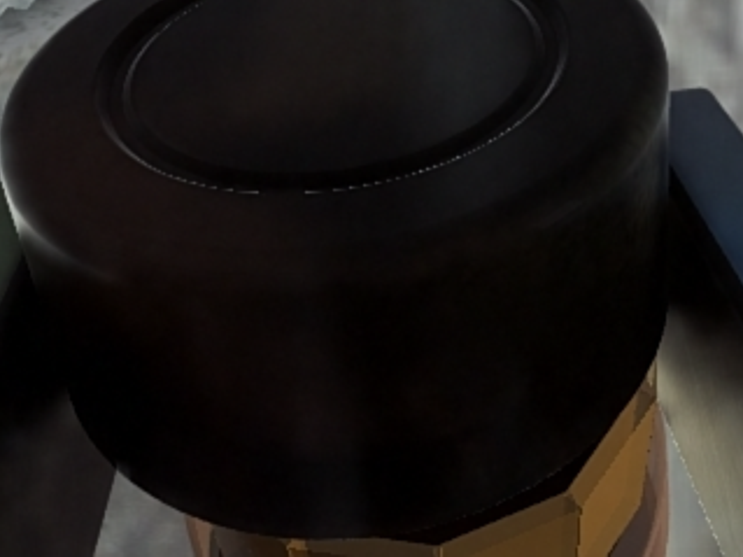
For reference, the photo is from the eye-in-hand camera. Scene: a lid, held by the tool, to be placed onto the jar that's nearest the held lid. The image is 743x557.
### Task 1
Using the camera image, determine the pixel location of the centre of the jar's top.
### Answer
(408, 311)

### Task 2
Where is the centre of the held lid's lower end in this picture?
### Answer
(366, 272)

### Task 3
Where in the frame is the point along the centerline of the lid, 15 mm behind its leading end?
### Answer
(343, 103)

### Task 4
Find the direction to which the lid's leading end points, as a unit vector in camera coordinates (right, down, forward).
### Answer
[0.08, 0.88, 0.46]

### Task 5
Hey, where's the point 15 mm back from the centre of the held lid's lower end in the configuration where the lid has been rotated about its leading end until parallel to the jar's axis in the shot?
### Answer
(345, 134)

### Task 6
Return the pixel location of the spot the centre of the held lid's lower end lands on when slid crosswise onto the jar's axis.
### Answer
(403, 267)

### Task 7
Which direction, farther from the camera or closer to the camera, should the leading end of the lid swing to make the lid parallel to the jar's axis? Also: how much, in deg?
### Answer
Farther, 12.5°

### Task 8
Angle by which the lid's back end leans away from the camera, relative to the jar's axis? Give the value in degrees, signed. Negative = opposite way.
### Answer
12.5

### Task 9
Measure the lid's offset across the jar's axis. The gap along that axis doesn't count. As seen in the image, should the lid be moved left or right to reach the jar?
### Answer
Right

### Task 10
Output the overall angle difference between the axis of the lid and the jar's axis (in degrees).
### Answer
12.5°
